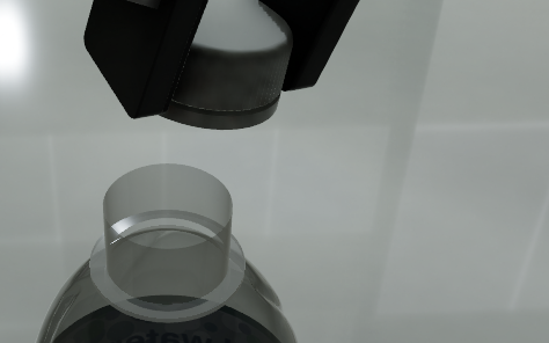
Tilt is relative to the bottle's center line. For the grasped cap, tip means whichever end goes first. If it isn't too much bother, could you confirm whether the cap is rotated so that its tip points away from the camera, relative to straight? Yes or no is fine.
No

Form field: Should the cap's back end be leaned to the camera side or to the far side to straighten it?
The back end should be leaned 6° to the camera side.

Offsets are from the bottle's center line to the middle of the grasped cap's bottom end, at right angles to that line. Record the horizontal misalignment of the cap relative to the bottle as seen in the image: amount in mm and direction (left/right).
6 mm right

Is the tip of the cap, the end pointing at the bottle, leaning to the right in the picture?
No

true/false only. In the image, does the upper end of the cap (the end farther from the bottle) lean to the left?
false

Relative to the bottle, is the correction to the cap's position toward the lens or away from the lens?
Toward the lens

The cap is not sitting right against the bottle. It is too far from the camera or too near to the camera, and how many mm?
Too far from the camera, by 10 mm.
